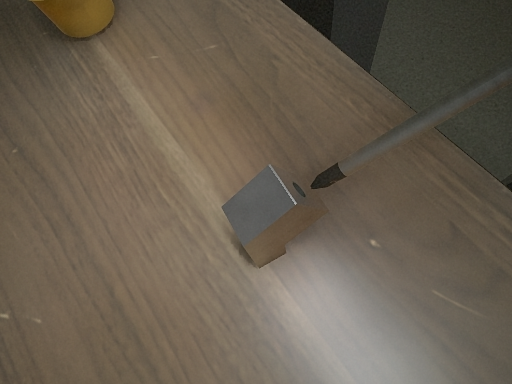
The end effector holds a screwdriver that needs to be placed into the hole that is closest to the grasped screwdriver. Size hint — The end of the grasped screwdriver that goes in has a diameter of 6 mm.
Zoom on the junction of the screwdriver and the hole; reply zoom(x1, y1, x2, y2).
zoom(270, 130, 370, 230)
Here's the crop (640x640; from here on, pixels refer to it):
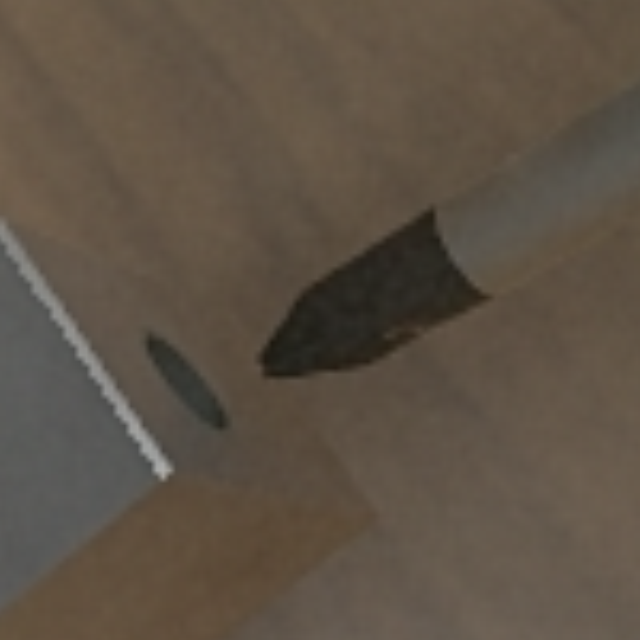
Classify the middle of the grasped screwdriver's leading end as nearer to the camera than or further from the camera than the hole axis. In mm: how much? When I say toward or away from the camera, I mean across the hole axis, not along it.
Further, 6 mm
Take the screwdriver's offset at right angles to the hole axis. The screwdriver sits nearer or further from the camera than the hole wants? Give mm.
Further, 6 mm.
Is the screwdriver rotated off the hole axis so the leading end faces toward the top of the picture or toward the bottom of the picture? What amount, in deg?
Up, 8°
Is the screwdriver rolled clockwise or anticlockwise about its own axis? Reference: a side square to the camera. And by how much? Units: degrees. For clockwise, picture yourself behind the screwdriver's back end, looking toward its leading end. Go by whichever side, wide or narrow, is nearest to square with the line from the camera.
Can't tell exactly from this view: somewhere between 33° clockwise and 4° clockwise. I'd look again from closer, or from another side.
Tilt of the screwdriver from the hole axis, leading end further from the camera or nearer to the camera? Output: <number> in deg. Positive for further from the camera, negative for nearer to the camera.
15
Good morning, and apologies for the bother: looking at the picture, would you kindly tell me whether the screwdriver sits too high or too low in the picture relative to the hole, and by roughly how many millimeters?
Too low, by 2 mm
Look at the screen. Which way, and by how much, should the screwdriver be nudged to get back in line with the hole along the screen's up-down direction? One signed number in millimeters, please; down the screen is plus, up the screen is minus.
-2 mm
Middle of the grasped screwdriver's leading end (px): (266, 368)
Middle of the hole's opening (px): (187, 383)
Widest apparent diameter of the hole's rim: 121 px
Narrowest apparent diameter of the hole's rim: 29 px
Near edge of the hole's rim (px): (174, 392)
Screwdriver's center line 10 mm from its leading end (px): (409, 284)
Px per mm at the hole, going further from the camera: 4.4
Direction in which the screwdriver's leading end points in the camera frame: [-0.68, 0.45, 0.57]
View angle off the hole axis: 76°
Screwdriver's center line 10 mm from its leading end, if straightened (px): (404, 256)
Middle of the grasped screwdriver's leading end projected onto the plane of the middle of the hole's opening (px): (232, 396)
